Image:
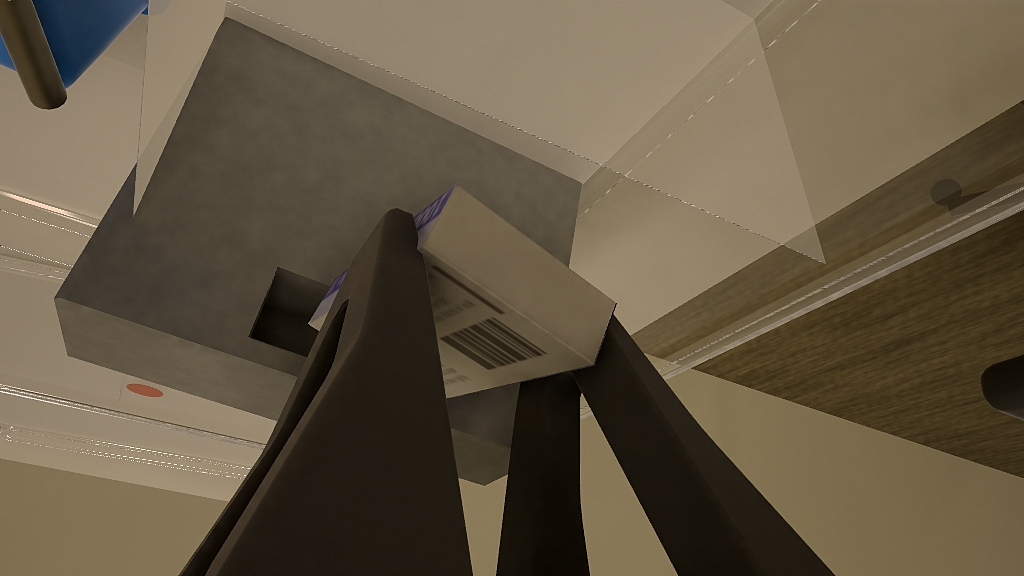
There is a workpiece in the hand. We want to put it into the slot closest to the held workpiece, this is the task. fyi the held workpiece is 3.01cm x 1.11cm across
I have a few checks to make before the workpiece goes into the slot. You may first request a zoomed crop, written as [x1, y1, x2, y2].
[140, 100, 570, 530]
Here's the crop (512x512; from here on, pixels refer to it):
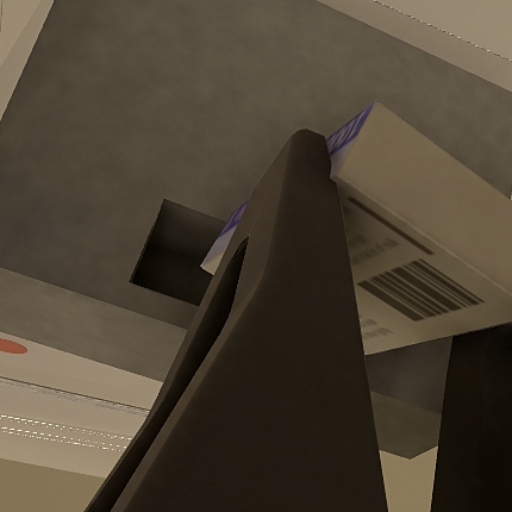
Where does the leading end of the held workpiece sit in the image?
(293, 287)
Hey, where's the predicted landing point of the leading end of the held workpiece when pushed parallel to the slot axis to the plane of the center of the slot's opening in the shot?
(287, 294)
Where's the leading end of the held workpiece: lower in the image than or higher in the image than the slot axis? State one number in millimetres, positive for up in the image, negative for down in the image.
-2.2
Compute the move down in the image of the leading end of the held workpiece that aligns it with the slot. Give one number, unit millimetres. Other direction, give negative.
-2.2
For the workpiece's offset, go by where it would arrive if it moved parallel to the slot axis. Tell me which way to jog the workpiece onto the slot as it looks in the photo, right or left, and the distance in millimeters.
Left, 6.8 millimeters
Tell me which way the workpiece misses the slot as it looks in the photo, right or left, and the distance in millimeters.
Right, 6.8 millimeters
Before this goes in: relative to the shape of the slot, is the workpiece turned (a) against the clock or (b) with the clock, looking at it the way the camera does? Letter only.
b
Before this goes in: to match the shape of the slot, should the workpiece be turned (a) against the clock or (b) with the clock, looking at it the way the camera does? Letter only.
a
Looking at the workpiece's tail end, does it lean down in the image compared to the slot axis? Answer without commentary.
yes
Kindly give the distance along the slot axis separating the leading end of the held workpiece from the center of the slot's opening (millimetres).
3.5 mm
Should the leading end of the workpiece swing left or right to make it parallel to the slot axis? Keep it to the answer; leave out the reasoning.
right
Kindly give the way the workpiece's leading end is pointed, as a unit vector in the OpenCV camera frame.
[-0.52, 0.23, 0.82]
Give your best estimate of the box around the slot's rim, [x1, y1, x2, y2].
[128, 198, 355, 352]
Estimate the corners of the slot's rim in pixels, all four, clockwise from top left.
(164, 198), (355, 270), (334, 352), (128, 282)
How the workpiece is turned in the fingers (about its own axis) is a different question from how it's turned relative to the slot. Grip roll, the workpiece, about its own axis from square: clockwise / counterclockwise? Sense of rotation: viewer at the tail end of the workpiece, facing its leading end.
clockwise
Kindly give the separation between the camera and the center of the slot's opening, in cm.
14.6 cm
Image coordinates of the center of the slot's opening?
(249, 276)
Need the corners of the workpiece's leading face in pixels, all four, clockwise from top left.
(232, 212), (377, 304), (351, 359), (199, 267)
